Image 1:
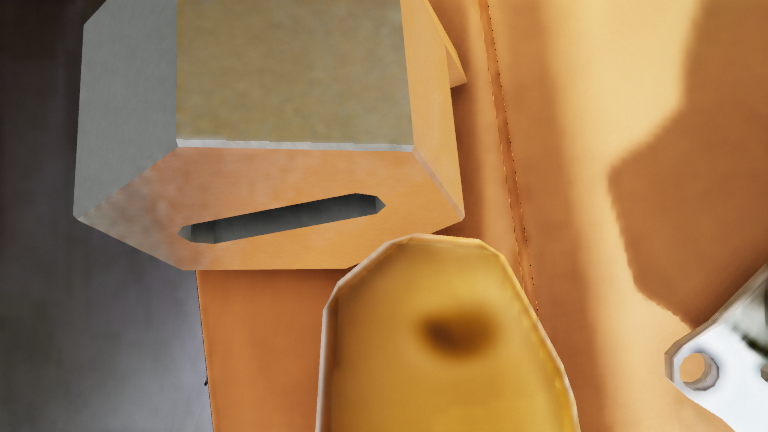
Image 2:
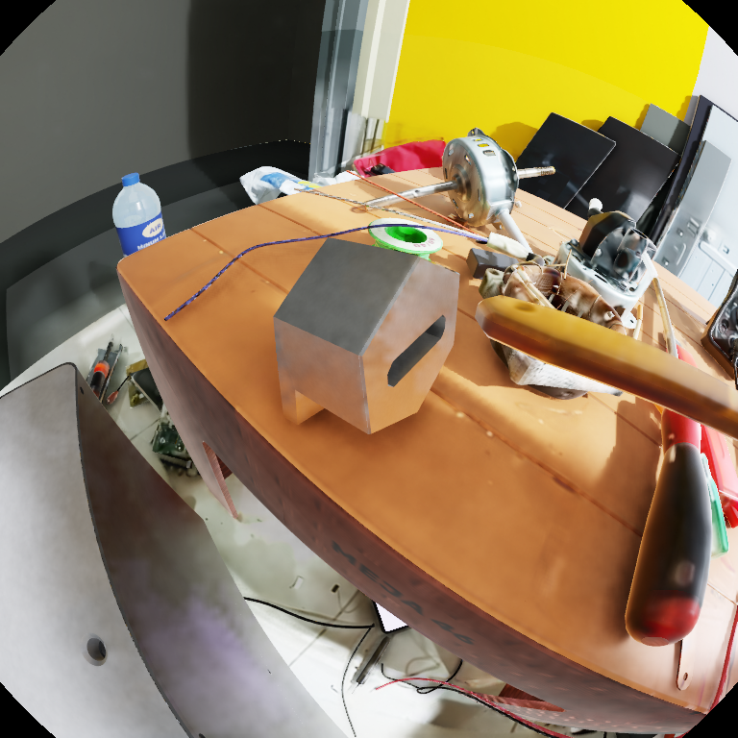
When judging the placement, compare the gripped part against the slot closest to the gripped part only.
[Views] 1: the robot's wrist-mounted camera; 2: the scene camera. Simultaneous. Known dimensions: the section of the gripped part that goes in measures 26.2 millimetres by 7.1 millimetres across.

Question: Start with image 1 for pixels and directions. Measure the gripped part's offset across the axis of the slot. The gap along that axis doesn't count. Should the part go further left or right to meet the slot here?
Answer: left
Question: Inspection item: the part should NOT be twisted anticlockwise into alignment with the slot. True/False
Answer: False
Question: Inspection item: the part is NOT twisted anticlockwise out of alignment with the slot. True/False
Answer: True
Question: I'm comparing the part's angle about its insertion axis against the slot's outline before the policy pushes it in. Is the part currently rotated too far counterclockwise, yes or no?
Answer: No.
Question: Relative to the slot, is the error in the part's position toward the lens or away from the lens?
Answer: Toward the lens
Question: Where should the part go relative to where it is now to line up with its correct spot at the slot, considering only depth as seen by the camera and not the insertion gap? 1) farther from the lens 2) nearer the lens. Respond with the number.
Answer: 1
